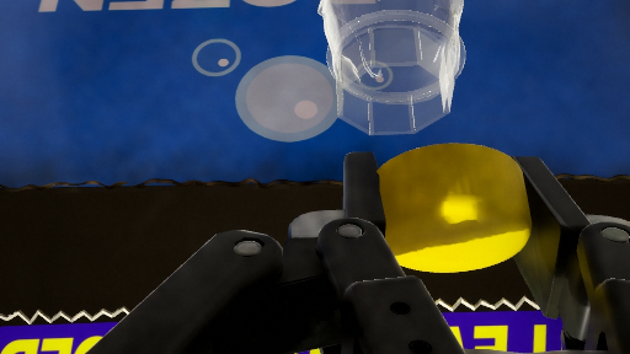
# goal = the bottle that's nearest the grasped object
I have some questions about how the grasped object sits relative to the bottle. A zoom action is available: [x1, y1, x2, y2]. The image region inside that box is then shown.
[320, 20, 620, 320]
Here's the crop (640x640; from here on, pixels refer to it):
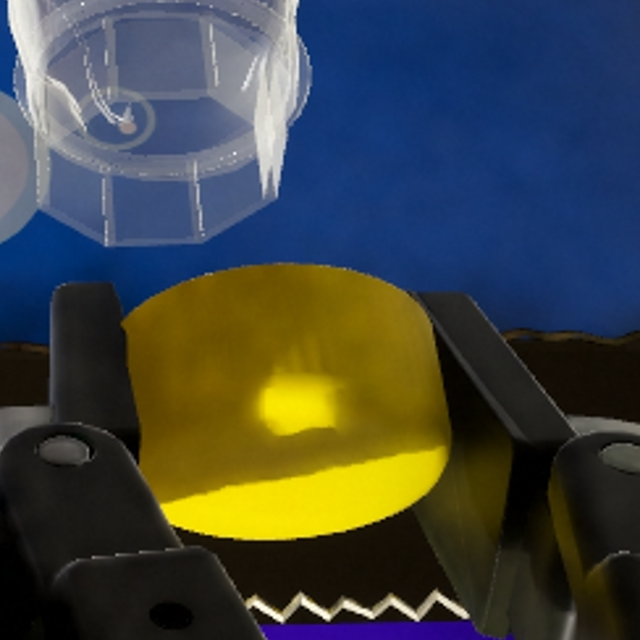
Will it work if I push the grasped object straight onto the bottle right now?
Not yet. Move the grasped object 10 mm left and 4 mm toward the camera. Then slide it straight on.
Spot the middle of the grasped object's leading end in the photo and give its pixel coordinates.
(267, 350)
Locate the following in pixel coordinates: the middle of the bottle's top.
(159, 174)
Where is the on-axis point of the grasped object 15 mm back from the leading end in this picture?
(282, 473)
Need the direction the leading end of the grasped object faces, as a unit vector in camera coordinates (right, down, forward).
[0.00, -0.85, 0.53]
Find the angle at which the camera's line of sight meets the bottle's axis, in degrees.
51°
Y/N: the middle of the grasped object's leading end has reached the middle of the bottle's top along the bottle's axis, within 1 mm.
no
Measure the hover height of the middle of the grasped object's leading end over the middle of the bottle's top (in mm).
23 mm
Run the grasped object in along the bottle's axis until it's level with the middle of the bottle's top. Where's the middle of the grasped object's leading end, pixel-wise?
(247, 186)
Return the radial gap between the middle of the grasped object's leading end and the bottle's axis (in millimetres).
11 mm
